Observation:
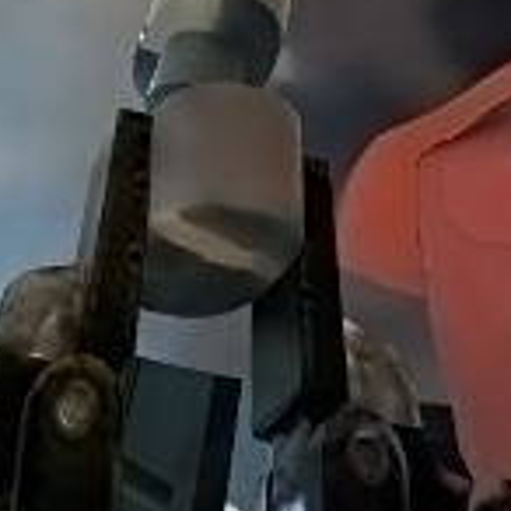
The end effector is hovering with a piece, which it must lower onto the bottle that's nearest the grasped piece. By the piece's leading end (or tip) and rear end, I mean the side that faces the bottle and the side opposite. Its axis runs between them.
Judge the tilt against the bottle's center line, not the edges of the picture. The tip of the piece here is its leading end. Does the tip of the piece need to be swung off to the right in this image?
Yes.
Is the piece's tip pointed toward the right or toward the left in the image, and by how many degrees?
Toward the left, 9.8°
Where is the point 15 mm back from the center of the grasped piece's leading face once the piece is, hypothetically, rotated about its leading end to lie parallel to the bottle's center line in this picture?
(188, 227)
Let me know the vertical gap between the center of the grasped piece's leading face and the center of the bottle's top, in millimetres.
9
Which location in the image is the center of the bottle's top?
(188, 114)
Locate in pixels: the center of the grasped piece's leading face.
(207, 151)
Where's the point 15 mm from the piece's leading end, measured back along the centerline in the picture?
(202, 234)
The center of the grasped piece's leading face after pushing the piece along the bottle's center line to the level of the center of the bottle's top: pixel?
(217, 111)
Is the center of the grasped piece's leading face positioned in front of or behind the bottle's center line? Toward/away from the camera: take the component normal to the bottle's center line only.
in front
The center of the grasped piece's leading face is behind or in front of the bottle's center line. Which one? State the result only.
in front
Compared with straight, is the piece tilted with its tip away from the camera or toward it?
It's tilted with its tip toward the camera.
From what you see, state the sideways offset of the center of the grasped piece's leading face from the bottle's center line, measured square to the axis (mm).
6
